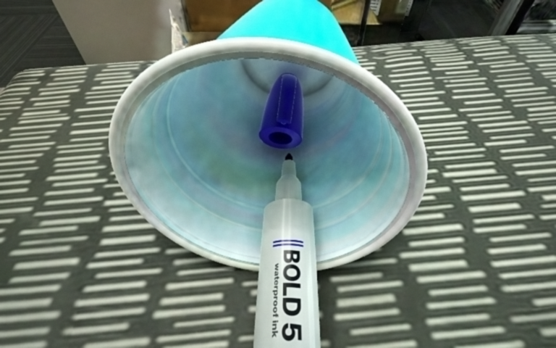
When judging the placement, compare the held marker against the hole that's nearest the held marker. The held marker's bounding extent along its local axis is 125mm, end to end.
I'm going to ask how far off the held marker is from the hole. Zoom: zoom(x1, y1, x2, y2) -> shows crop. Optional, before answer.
zoom(230, 100, 330, 200)
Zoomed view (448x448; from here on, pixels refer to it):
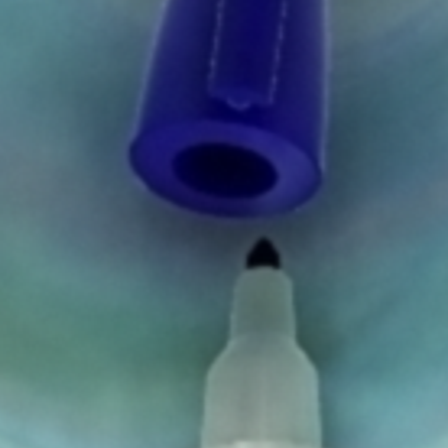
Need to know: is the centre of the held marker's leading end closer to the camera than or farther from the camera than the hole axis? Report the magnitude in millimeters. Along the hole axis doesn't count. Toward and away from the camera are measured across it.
Farther, 2.8 mm
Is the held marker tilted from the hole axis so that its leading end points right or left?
Left
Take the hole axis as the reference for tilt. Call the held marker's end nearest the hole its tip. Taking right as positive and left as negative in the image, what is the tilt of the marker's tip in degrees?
-3°
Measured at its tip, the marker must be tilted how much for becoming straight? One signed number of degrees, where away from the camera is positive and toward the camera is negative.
-10°
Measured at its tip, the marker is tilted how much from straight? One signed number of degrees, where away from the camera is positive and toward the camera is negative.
+10°
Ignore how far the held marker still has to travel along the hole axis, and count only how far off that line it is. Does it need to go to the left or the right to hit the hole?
left
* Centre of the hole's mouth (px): (225, 170)
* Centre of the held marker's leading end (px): (263, 239)
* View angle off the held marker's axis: 39°
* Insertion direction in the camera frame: [0.10, -0.79, 0.61]
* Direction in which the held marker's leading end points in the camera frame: [0.03, -0.67, 0.74]
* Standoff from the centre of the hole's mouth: 7.4 mm
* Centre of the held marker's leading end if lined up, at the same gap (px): (219, 217)
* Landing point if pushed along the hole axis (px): (268, 192)
